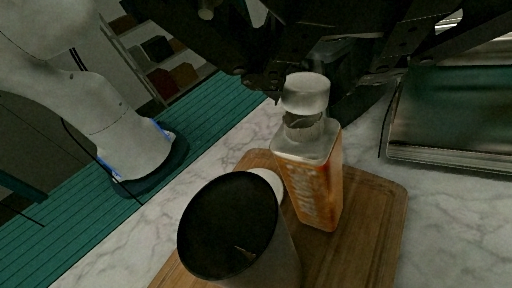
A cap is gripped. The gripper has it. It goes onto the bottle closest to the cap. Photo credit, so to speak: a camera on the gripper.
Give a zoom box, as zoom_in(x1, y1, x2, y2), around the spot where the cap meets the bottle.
zoom_in(250, 30, 350, 130)
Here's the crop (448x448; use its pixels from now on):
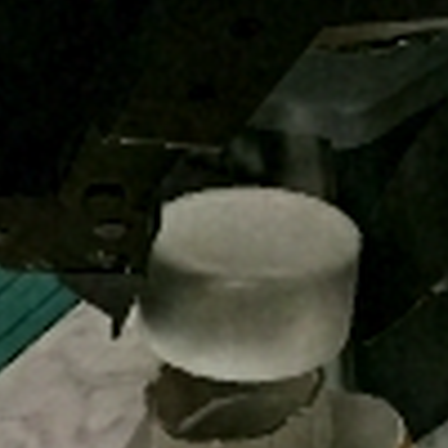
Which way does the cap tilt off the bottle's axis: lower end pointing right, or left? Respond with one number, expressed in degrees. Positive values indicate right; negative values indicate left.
-14
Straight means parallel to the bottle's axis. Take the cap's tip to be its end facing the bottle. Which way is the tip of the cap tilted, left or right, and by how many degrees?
Left, 14 degrees
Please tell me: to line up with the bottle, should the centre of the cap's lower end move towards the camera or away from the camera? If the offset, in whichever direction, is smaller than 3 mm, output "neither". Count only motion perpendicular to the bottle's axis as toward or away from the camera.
Towards
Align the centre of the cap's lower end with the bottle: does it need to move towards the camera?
Yes
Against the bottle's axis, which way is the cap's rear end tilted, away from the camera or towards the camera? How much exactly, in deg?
Away, 3°
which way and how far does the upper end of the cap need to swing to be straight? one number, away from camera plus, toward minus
-3°
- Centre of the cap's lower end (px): (240, 326)
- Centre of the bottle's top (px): (231, 383)
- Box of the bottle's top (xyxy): [144, 328, 325, 445]
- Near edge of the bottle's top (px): (242, 443)
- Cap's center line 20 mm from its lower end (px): (249, 233)
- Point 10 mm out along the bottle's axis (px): (223, 344)
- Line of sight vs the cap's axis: 59°
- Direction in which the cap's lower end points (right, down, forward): [0.06, 0.74, 0.67]
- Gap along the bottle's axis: 8.6 mm
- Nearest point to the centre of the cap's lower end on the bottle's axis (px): (224, 350)
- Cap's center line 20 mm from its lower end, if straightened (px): (224, 240)
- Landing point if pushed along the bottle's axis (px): (246, 359)
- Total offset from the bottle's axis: 7.9 mm
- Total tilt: 14°
